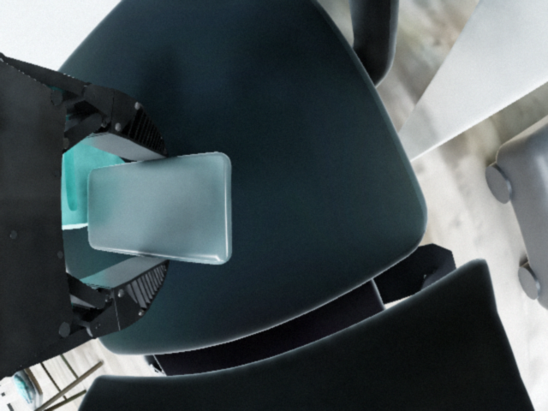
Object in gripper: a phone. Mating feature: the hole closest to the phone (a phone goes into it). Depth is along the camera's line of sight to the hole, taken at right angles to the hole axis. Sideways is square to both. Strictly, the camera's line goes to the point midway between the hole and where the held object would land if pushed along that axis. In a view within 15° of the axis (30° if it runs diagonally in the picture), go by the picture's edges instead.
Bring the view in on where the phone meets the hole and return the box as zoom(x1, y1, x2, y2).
zoom(40, 20, 340, 320)
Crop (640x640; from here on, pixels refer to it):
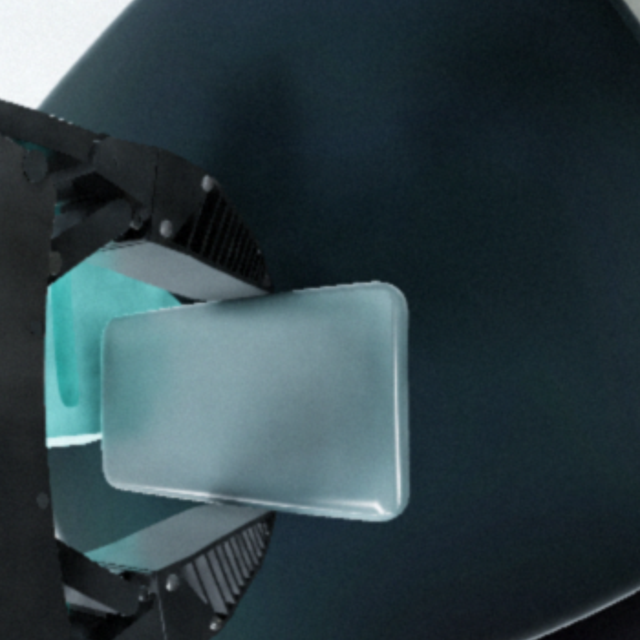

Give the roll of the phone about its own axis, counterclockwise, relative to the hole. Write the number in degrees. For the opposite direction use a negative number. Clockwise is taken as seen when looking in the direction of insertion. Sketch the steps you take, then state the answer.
Across its leading end, its midline runs from (106, 328) to (108, 476)
Matched to the hole, that would run from (105, 327) to (109, 476)
So it's rolled about 1° clockwise
So: -1

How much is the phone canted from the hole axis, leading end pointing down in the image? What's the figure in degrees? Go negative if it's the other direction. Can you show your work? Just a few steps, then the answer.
Leading end at (105, 402)
50 mm back along its center line: (189, 402)
If it were straight, that would be at (186, 371)
The difference has a component of 28.2 px down in the image
At about 3.01 px/mm, that's 28.2 / 3.01 = 9.4 mm
Its tail end leans asin(9.4 / 50) = 11° that way, so its leading end points up in the image
So: -11

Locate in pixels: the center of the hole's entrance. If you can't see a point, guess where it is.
(63, 323)

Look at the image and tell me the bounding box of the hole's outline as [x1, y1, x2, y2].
[50, 245, 79, 407]

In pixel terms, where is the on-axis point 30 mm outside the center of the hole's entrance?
(104, 299)

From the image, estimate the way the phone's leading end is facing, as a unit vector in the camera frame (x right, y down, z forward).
[-0.96, 0.01, 0.28]

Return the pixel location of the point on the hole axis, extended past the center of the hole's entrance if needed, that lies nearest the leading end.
(72, 318)

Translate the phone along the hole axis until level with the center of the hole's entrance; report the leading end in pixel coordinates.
(95, 406)

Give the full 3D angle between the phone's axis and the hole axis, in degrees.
12
